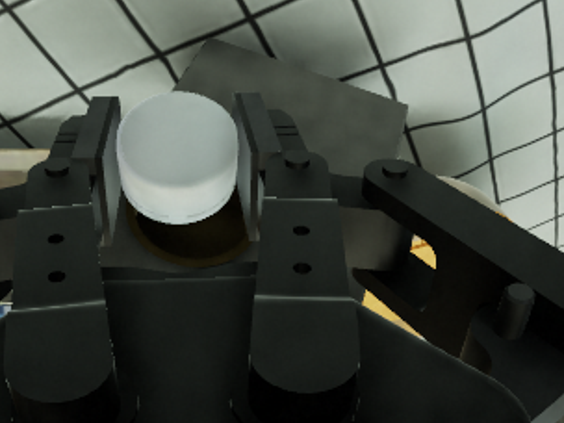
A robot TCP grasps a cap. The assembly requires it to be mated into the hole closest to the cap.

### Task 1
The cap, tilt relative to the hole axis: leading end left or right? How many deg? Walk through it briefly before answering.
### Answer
Leading end at [178, 173]
10 mm back along its center line: [177, 151]
If it were straight, that would be at [181, 148]
The difference has a component of 3.3 px left
At about 3.96 px/mm, that's 3.3 / 3.96 = 0.8 mm
Its rear end leans asin(0.8 / 10) = 5° that way, so its leading end points right
Answer: 5° right

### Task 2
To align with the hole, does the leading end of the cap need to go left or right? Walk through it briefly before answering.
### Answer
Leading end at [178, 173], hole at [193, 208]
Gap along the axis ≈ 13.0 mm
Pushed straight in, it lands at [174, 202]
Its miss has a component of 19.4 px left
Scale that way ≈ 3.57 px/mm
Offset = 19.4 / 3.57 = 5.4 mm
Answer: Right

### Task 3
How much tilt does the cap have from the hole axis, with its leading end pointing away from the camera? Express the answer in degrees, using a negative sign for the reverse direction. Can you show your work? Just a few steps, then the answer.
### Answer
Leading end at [178, 173]
10 mm back along its center line: [177, 151]
If it were straight, that would be at [181, 148]
The difference has a component of 3.4 px towards the camera
At about 2.96 px/mm, that's 3.4 / 2.96 = 1.1 mm
Its rear end leans asin(1.1 / 10) = 6° that way, so its leading end points away from the camera
Answer: 6

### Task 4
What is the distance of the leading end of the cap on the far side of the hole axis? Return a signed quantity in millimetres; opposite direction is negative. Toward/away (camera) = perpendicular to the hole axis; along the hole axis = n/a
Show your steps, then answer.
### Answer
Leading end at [178, 173], hole at [193, 208]
Gap along the axis ≈ 13.0 mm
Pushed straight in, it lands at [174, 202]
Its miss has a component of 3.7 px away from the camera
Scale that way ≈ 2.85 px/mm
Offset = 3.7 / 2.85 = 1.3 mm
Answer: 1.3

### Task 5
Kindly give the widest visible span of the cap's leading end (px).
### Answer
115

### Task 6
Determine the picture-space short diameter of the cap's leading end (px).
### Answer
96

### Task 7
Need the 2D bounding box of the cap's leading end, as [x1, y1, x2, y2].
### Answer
[120, 128, 235, 224]

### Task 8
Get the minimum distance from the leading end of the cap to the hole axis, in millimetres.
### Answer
5.6
